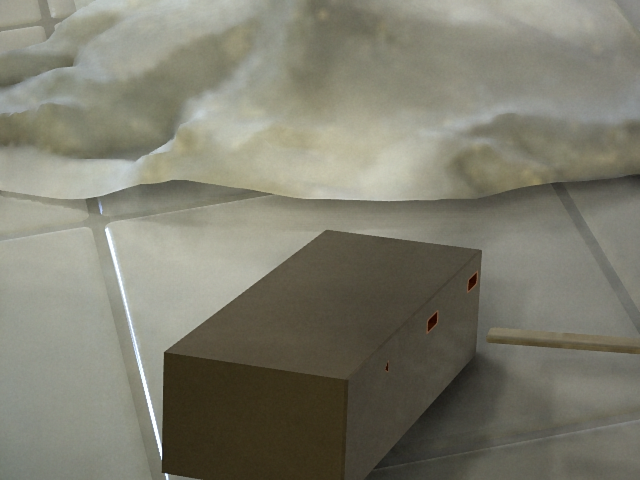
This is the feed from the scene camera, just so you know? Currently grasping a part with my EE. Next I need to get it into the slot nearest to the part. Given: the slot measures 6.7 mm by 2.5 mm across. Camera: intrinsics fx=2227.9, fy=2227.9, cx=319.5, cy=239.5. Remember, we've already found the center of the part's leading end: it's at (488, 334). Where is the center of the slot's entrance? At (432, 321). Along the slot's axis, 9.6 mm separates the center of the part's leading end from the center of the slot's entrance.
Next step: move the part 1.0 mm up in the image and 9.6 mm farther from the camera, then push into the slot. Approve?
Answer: Not yet. That move goes the wrong way. Tilt the part's rear end 4 degrees down in the image, pivoting on its leading end. Roll it 8 degrees clockwise, as seen from its rear end. Move the part 1.0 mm up in the image and 9.6 mm closer to the camera. Then push it straight in.
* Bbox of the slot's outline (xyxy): [427, 311, 437, 332]
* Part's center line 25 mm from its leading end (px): (610, 343)
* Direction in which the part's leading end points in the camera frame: [-0.96, -0.06, 0.28]
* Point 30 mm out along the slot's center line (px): (578, 342)
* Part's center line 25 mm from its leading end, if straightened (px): (608, 352)
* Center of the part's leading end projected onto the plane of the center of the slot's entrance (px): (443, 328)
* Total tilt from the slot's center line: 4 degrees
